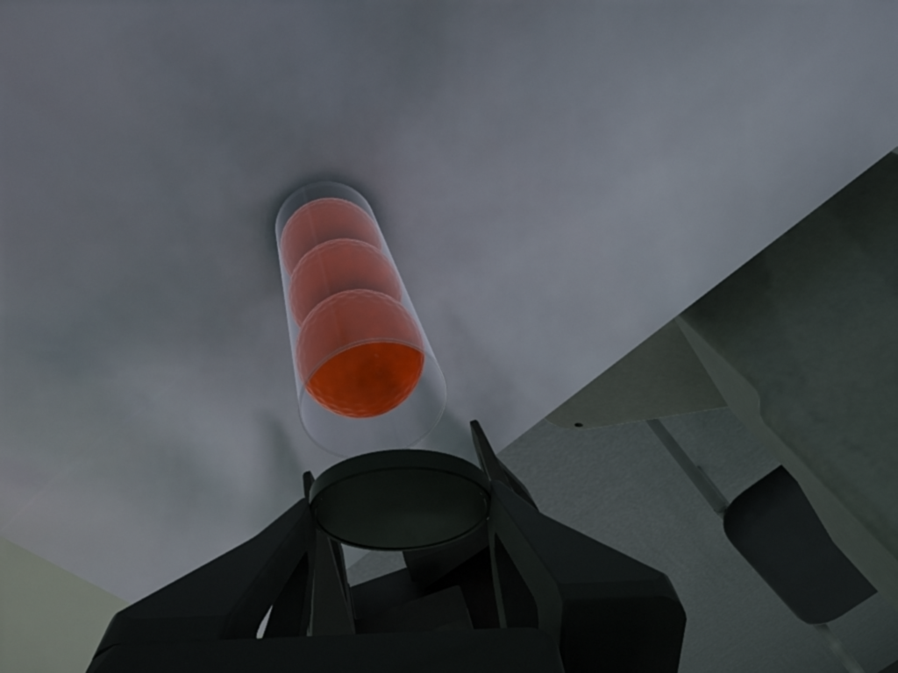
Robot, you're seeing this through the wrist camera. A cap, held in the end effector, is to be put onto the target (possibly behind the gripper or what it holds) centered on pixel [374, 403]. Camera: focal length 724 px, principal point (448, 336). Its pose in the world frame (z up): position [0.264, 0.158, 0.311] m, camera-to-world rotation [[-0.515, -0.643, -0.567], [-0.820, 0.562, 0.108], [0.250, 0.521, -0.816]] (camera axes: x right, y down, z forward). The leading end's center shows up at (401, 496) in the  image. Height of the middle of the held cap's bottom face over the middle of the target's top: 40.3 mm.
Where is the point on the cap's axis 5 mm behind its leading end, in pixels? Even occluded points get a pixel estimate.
(401, 513)

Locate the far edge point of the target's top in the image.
(390, 458)

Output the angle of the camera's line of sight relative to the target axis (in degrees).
38

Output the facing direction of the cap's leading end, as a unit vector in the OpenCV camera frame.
[-0.06, -0.77, 0.64]

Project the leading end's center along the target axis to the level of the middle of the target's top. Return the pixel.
(375, 404)

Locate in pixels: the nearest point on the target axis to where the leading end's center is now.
(400, 495)

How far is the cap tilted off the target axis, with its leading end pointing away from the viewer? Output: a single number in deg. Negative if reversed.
-16

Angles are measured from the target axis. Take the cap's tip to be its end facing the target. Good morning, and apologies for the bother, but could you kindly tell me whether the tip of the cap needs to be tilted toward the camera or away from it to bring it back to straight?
Away

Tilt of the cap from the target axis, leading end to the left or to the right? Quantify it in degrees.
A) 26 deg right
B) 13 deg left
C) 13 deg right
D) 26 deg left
C

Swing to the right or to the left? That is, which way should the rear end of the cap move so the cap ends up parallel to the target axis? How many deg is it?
13 deg right

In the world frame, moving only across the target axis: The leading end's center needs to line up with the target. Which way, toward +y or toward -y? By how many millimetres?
0 mm

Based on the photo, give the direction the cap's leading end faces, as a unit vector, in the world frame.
[0.17, -0.31, -0.94]

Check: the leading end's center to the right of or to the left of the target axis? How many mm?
0 mm
